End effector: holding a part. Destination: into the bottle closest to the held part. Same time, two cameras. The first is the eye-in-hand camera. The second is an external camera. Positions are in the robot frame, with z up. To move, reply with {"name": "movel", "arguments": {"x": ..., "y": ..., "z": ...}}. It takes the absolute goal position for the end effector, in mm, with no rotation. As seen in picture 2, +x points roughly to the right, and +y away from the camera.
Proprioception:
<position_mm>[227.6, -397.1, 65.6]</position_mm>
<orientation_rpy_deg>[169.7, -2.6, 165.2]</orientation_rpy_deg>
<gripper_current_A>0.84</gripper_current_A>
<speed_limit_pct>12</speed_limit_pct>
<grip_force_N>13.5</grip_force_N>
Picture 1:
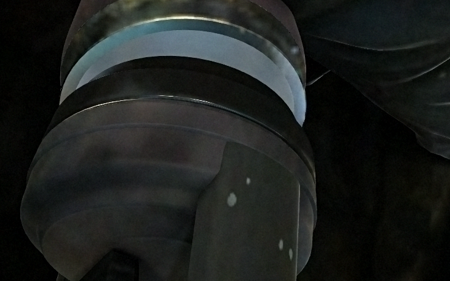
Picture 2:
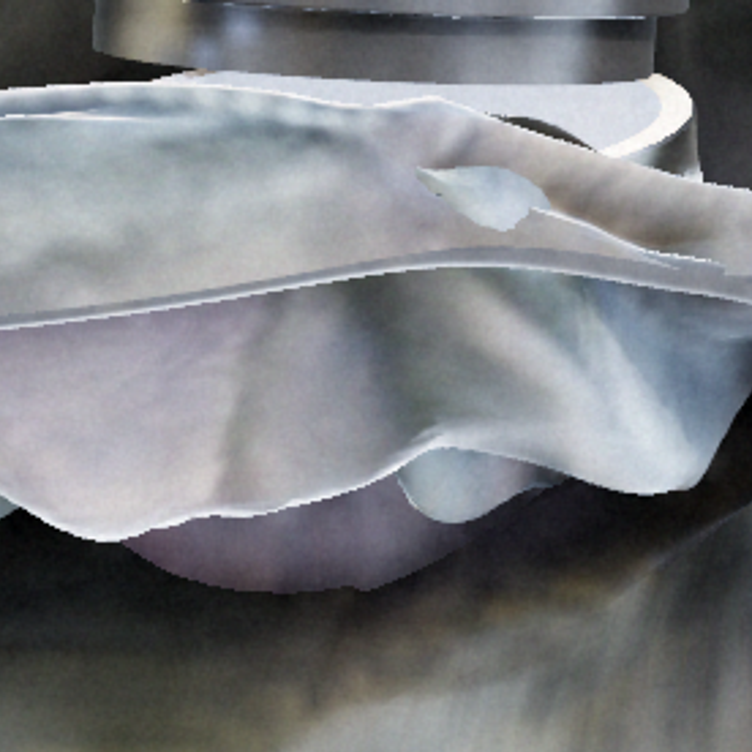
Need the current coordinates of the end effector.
[227.6, -397.1, 65.6]
